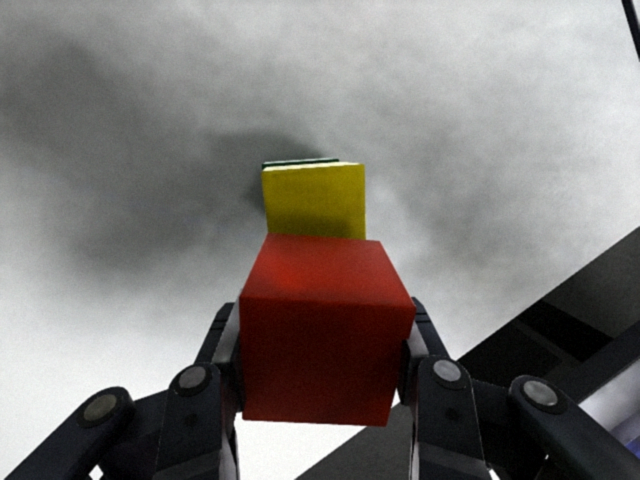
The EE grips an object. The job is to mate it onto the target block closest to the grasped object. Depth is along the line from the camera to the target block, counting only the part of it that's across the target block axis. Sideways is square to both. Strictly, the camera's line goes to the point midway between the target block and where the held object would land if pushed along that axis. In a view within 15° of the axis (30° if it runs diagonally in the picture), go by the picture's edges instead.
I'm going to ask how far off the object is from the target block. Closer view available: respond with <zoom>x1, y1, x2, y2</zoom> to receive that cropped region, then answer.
<zoom>180, 50, 500, 370</zoom>
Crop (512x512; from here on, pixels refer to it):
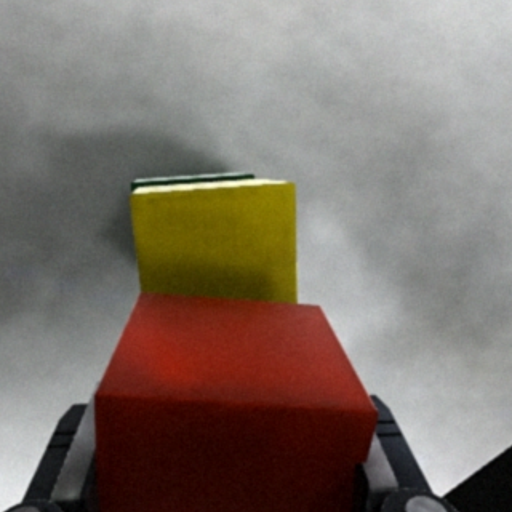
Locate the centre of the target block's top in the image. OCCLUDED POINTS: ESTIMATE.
[219, 270]
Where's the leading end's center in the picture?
[223, 376]
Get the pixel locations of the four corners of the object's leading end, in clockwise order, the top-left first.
[139, 290], [321, 304], [295, 449], [136, 439]
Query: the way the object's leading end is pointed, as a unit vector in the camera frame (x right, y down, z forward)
[-0.01, -0.38, 0.92]
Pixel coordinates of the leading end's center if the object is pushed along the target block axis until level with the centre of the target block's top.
[216, 354]
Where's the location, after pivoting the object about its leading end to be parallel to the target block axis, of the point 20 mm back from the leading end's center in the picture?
[234, 411]
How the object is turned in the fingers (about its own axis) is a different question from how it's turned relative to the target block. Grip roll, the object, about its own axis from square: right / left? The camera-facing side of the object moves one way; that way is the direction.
right
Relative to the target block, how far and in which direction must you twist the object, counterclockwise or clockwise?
Twist it 8.0° counterclockwise.
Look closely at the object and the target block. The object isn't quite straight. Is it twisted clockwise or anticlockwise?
clockwise
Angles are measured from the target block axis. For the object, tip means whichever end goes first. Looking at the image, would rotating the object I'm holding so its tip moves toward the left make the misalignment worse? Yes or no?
No
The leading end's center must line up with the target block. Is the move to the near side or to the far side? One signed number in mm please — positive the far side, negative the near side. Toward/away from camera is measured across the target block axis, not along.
-25.4
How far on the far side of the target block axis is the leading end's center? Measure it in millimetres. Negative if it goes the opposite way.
+25.4
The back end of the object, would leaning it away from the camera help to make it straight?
No
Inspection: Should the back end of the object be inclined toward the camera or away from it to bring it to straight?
The back end should be inclined 2.9° toward the camera.
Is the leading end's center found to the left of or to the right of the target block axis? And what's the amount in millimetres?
11.0 mm left
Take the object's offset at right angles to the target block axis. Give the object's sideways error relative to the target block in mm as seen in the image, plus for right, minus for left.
-11.0 mm
